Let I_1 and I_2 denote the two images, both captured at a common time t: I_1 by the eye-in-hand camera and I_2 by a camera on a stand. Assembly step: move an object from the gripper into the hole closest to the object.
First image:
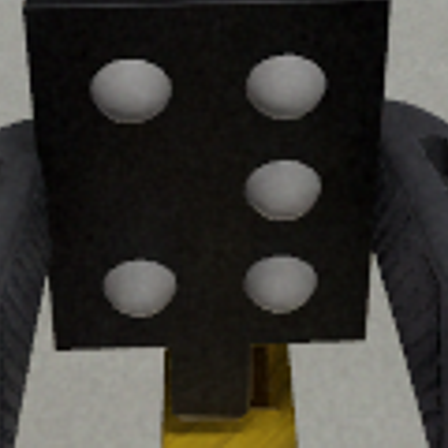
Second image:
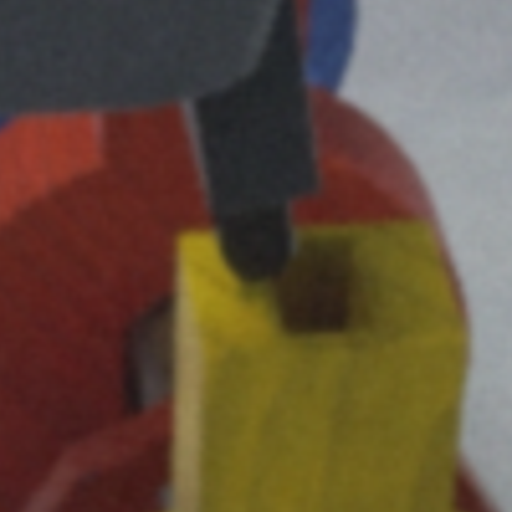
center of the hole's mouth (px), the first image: (227, 369)
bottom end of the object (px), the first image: (210, 403)
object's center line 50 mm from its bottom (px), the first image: (207, 35)
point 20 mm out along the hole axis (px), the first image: (224, 213)
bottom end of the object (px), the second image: (255, 256)
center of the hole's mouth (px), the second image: (320, 283)
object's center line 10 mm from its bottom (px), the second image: (237, 138)
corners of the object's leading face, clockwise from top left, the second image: (219, 232), (275, 221), (293, 281), (235, 292)
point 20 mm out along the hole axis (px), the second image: (334, 34)
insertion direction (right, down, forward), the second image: [-0.01, 0.83, 0.56]
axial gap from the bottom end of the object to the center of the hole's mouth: 1.2 mm
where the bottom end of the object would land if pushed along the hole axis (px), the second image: (254, 271)
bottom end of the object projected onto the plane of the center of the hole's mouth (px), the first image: (210, 413)
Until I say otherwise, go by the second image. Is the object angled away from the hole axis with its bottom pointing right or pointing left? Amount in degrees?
right, 9°
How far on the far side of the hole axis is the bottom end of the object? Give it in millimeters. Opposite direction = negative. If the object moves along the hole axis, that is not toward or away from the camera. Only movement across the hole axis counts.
+1.1
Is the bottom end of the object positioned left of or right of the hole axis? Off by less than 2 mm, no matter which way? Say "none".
left
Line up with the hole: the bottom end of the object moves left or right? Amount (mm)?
right, 4.5 mm
